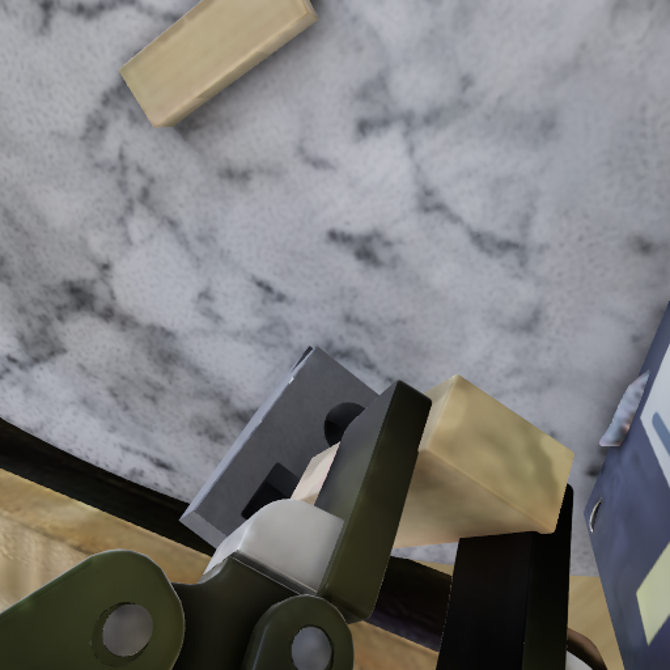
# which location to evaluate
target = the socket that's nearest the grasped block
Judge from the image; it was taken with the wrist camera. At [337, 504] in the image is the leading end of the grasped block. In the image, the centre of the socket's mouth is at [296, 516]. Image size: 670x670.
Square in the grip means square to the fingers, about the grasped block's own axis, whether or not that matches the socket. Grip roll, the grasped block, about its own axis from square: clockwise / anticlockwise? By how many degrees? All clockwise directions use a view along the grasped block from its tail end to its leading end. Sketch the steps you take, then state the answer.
Across its leading end, its midline runs from [299, 480] to [374, 527]
Square in the fingers, that would run from [299, 481] to [374, 526]
So it's rolled about 2° clockwise
Answer: 2° clockwise
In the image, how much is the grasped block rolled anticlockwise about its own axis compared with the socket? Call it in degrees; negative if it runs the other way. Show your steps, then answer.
Across its leading end, its midline runs from [299, 480] to [374, 527]
Matched to the socket, that would run from [301, 476] to [372, 531]
So it's rolled about 5° anticlockwise
Answer: +5
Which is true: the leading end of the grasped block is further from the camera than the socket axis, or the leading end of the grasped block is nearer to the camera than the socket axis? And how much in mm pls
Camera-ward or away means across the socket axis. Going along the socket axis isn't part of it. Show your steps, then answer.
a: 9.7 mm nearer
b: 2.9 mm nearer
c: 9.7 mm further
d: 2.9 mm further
Leading end at [337, 504], socket at [296, 516]
Gap along the axis ≈ 27.1 mm
Pushed straight in, it lands at [305, 513]
Its miss has a component of 8.9 px further from the camera
Scale that way ≈ 3.07 px/mm
Offset = 8.9 / 3.07 = 2.9 mm
Answer: d
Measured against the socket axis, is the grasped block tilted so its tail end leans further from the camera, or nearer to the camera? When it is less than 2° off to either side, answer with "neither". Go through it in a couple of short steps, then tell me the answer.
If it were straight, the grasped block would be seen about 23° from end-on
It's seen about 22° from end-on
Its tail end leans 23 - 22 = 1° nearer to the camera, so its leading end points further from the camera
Answer: neither
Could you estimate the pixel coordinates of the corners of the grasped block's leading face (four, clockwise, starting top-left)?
[312, 456], [384, 503], [363, 552], [286, 504]
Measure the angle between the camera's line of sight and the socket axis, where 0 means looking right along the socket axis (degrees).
18
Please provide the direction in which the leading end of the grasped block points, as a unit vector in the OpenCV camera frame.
[-0.35, 0.37, 0.86]
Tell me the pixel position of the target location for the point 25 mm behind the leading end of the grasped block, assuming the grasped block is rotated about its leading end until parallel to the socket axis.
[376, 491]
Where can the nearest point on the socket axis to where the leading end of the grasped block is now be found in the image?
[327, 506]
